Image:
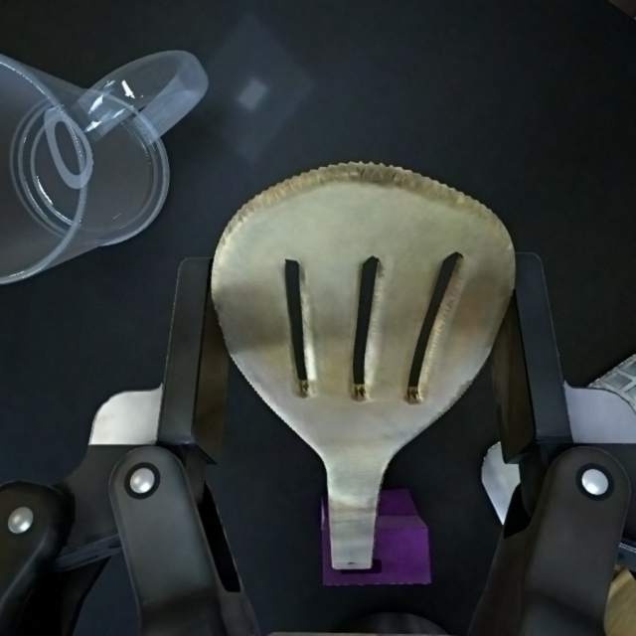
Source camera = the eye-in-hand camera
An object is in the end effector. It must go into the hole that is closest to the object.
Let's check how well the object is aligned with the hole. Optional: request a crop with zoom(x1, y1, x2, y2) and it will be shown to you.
zoom(270, 466, 440, 636)
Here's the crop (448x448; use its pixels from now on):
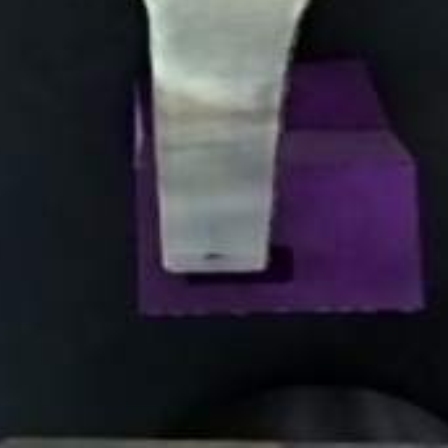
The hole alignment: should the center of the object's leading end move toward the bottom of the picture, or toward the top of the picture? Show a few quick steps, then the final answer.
Leading end at (214, 257), hole at (239, 265)
Gap along the axis ≈ 3.3 mm
Pushed straight in, it lands at (214, 253)
Its miss has a component of 11.1 px toward the top of the picture
Scale that way ≈ 4.64 px/mm
Offset = 11.1 / 4.64 = 2.4 mm
Final answer: down
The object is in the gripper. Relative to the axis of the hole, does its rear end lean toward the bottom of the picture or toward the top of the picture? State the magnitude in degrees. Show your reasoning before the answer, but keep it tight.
Leading end at (214, 257)
50 mm back along its center line: (219, 208)
If it were straight, that would be at (217, 321)
The difference has a component of 107.9 px toward the top of the picture
At about 5.41 px/mm, that's 107.9 / 5.41 = 19.9 mm
Its rear end leans asin(19.9 / 50) = 23° that way, so its leading end points toward the bottom of the picture
Final answer: 23 degrees up
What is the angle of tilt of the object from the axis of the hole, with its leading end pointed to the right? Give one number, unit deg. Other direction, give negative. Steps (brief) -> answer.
Leading end at (214, 257)
50 mm back along its center line: (219, 208)
If it were straight, that would be at (217, 321)
The difference has a component of 2.6 px to the right
At about 5.1 px/mm, that's 2.6 / 5.1 = 0.5 mm
Its rear end leans asin(0.5 / 50) = 1° that way, so its leading end points to the left
Final answer: -1
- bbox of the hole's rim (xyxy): [183, 245, 295, 284]
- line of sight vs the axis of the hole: 14 degrees
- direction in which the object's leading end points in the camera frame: [0.03, 0.56, 0.83]
